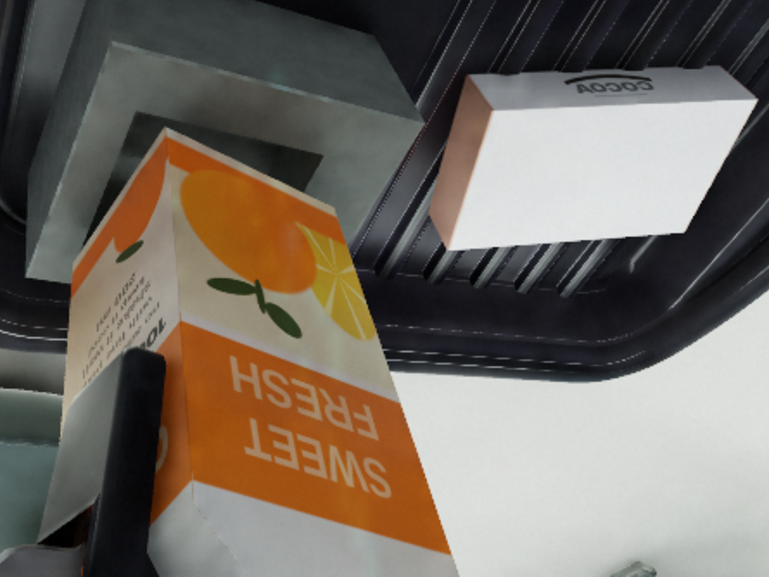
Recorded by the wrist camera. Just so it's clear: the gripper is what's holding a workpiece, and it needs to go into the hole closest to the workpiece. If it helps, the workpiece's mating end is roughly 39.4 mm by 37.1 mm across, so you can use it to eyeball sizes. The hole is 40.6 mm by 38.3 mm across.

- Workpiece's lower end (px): (203, 235)
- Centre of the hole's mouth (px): (200, 205)
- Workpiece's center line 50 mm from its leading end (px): (230, 444)
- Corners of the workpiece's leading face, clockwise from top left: (165, 125), (335, 207), (235, 326), (71, 263)
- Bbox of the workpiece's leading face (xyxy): [71, 125, 335, 326]
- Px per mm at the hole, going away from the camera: 3.6
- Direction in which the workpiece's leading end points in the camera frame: [-0.12, -0.56, 0.82]
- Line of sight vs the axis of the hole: 43°
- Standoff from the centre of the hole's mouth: 8.3 mm
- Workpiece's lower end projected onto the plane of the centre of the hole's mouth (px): (197, 207)
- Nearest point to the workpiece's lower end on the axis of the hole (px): (205, 233)
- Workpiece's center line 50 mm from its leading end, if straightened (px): (249, 459)
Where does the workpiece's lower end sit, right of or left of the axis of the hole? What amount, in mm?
Left, 0.5 mm
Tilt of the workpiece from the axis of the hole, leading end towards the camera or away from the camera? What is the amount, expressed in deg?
Away, 6°
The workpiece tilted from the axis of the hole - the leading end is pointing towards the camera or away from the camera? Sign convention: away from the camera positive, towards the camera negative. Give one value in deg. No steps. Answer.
6
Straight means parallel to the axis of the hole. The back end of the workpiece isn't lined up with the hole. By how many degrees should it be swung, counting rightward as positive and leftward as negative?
+3°
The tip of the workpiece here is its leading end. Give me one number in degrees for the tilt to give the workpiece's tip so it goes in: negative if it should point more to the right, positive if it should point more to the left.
+3°
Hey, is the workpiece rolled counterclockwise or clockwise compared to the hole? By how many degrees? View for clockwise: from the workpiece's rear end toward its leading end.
Clockwise, 11°
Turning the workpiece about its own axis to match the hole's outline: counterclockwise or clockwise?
Counterclockwise
